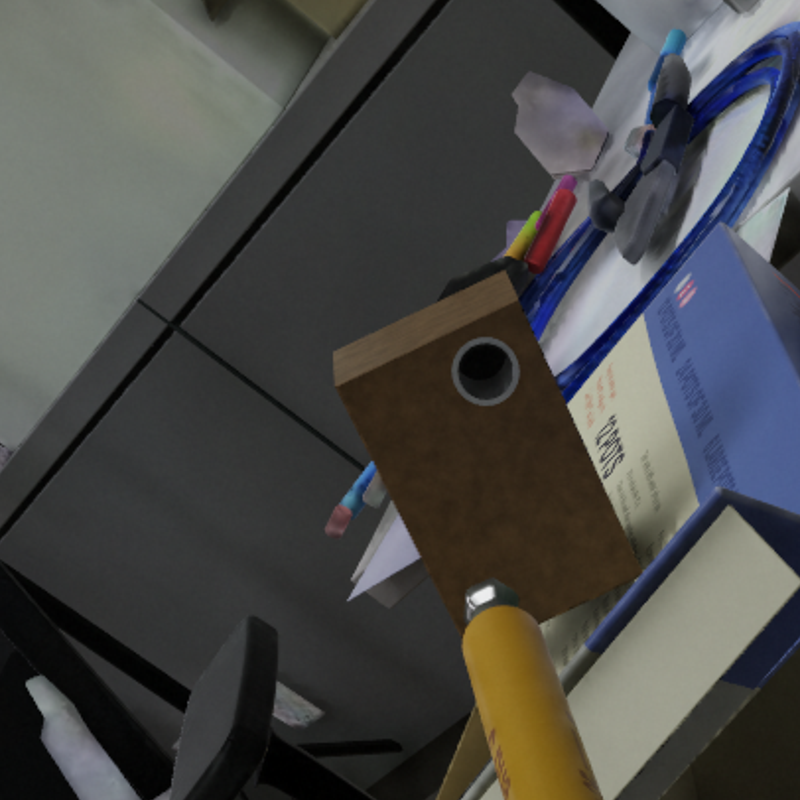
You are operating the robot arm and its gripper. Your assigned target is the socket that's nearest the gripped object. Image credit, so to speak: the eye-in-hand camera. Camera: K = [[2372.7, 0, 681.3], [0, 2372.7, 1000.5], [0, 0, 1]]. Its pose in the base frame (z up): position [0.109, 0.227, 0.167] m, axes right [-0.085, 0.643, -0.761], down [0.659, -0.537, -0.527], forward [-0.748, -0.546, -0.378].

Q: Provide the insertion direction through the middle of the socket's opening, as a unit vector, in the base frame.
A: [-0.94, -0.34, 0.00]

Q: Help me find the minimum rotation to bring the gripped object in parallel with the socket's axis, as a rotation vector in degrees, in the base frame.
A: [1, -4, 1]

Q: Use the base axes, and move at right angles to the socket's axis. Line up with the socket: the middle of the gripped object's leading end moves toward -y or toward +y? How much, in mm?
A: +y, 1.0 mm

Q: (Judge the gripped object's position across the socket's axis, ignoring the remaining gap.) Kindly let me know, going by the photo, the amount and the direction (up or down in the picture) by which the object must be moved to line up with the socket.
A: Down, 6.2 mm

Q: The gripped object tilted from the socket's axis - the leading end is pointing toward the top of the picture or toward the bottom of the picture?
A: up

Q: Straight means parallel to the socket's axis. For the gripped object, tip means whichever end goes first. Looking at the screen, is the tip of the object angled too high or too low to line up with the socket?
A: Too high

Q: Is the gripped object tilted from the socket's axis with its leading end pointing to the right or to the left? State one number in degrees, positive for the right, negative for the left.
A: -2

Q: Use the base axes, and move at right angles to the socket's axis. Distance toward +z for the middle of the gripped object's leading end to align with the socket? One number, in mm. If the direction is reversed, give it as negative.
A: -11.0

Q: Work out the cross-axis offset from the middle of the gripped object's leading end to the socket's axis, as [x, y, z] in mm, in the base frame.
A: [-0.4, 1.0, -11.0]

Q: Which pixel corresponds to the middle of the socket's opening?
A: (485, 371)

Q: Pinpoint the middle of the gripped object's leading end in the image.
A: (488, 600)

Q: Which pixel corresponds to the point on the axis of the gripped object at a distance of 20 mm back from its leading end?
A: (513, 676)

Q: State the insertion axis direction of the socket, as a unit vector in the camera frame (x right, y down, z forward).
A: [-0.14, -0.43, 0.89]

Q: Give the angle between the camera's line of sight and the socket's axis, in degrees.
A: 12 deg

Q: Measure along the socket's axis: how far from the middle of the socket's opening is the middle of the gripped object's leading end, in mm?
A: Unclear when looking along the axis: about 121 to 159 mm. A look from the side would settle it.

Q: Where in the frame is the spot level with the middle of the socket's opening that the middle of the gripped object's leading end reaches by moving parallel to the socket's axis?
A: (423, 332)

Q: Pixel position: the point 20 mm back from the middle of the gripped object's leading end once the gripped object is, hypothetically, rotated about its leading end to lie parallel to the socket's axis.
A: (504, 663)
